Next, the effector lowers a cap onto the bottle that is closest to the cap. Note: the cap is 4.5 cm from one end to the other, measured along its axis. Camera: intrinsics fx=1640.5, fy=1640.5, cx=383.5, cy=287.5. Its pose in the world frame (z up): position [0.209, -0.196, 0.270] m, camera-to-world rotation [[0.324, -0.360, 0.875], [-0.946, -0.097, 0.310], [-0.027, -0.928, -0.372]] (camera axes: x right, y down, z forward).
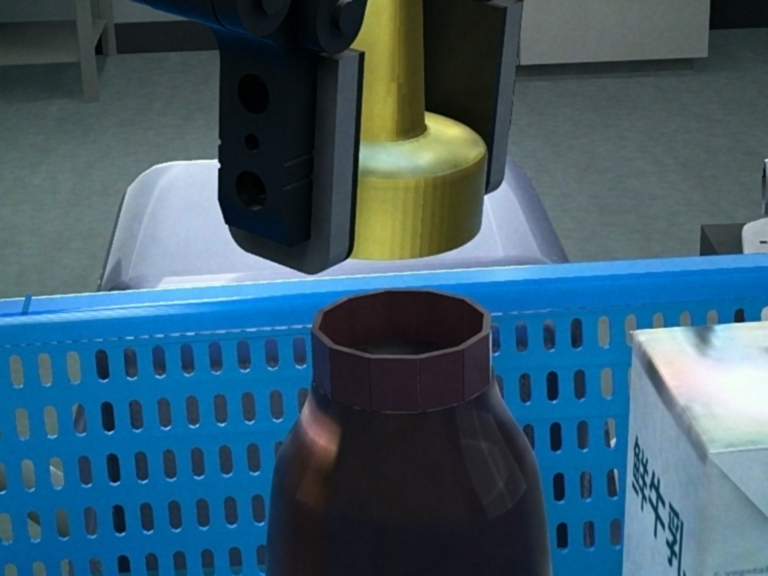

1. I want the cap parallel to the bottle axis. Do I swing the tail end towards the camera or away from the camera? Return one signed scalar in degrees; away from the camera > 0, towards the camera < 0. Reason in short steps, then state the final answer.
Lower end at [369, 217]
30 mm back along its center line: [378, 53]
If it were straight, that would be at [363, 51]
The difference has a component of 1.4 px towards the camera
At about 1.4 px/mm, that's 1.4 / 1.4 = 1.0 mm
Its tail end leans asin(1.0 / 30) = 2° that way, so its lower end points away from the camera
So: 2
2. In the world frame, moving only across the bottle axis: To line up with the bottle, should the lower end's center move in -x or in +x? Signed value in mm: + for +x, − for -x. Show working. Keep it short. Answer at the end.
Move right ≈ 5.4 mm, along [0.33, -0.94, 0.00]
Move away from the camera ≈ 8.0 mm, along [0.94, 0.33, 0.00]
x: 5.4 × 0.33 + 8.0 × 0.94 = 9.3 mm
So: 9.3
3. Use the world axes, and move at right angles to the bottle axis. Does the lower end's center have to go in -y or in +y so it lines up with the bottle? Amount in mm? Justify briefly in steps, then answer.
Move right ≈ 5.4 mm, along [0.33, -0.94, 0.00]
Move away from the camera ≈ 8.0 mm, along [0.94, 0.33, 0.00]
y: 5.4 × -0.94 + 8.0 × 0.33 = -2.4 mm
So: -y, 2.4 mm
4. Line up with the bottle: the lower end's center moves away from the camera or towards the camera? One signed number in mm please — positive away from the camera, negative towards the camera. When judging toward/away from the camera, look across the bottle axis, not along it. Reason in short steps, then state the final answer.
Lower end at [369, 217], bottle at [401, 321]
Gap along the axis ≈ 23.7 mm
Pushed straight on, it lands at [373, 339]
Its miss has a component of 17.0 px towards the camera
Scale that way ≈ 2.14 px/mm
Offset = 17.0 / 2.14 = 7.9 mm
So: 7.9
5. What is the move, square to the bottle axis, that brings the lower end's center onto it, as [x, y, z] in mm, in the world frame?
[9.3, -2.4, 0.0]
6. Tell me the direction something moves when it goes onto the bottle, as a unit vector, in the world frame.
[0.00, 0.00, -1.00]
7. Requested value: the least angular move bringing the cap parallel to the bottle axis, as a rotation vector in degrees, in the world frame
[-5, 0, 0]
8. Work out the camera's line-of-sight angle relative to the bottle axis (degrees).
67°
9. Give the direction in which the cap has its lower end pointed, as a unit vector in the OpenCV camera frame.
[-0.05, 0.91, 0.40]
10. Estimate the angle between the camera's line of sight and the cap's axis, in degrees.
69°
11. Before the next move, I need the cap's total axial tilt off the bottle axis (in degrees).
5°
